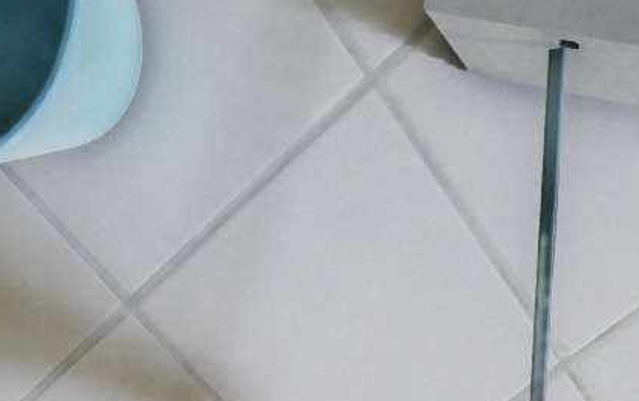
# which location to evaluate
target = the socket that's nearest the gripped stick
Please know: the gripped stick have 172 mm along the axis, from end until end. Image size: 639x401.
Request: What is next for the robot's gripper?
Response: Swing the gripped stick's rear end 13.3 deg to the left and 13.1 deg away from the viewer, pivoting on its leading end. Move the gripped stick 1.8 mm to the right and 2.0 mm toward the viewer. Then push it straight in.
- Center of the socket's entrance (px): (566, 44)
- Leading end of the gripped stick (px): (557, 51)
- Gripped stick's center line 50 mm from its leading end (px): (545, 261)
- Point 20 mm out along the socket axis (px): (541, 135)
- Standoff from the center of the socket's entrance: 1.3 mm
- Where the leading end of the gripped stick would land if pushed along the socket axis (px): (559, 45)
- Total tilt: 18.5 deg
